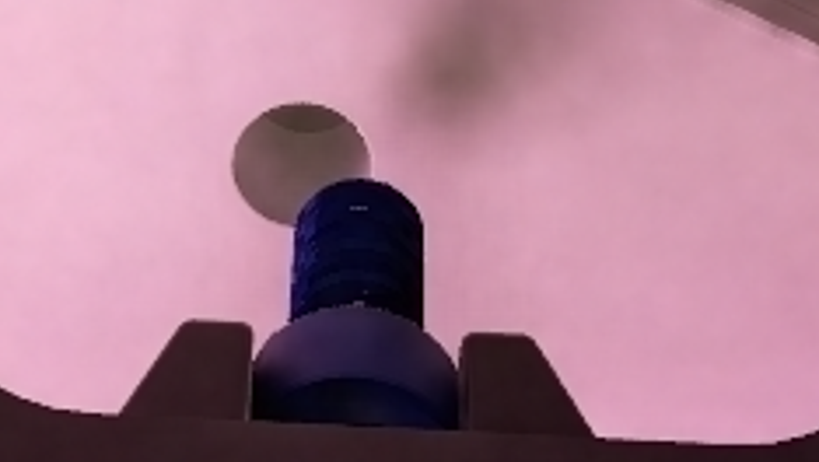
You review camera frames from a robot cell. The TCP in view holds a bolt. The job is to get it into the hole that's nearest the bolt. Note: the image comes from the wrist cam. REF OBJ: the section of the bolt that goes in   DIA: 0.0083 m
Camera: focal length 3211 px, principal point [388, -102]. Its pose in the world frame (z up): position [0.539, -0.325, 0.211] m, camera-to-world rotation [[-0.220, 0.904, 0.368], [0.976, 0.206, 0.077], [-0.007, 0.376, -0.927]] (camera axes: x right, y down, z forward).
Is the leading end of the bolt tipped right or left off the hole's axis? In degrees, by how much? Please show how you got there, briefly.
Leading end at [359, 231]
20 mm back along its center line: [350, 394]
If it were straight, that would be at [354, 394]
The difference has a component of 3.3 px left
At about 17.26 px/mm, that's 3.3 / 17.26 = 0.2 mm
Its tail end leans asin(0.2 / 20) = 1° that way, so its leading end points right
=> 1° right
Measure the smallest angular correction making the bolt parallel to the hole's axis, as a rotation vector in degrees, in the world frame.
[-1, 0, 0]
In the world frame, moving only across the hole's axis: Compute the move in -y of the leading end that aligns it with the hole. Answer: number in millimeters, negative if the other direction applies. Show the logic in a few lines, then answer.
Move right ≈ -3.9 mm, along [-0.17, 0.99, 0.00]
Move away from the camera ≈ -0.1 mm, along [0.99, 0.17, 0.00]
y: -3.9 × 0.99 + -0.1 × 0.17 = -3.9 mm
=> 3.9
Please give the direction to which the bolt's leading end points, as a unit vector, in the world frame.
[0.00, 0.01, -1.00]
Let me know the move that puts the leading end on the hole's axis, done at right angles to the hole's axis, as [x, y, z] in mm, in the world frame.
[0.6, -3.9, 0.0]
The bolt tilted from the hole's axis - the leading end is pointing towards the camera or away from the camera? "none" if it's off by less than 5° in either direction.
none
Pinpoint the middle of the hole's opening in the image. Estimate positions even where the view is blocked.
[302, 166]
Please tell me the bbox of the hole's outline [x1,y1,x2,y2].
[234, 104, 369, 226]
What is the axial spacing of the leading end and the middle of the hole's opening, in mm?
8.5
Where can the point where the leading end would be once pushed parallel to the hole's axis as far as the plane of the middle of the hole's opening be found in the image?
[361, 170]
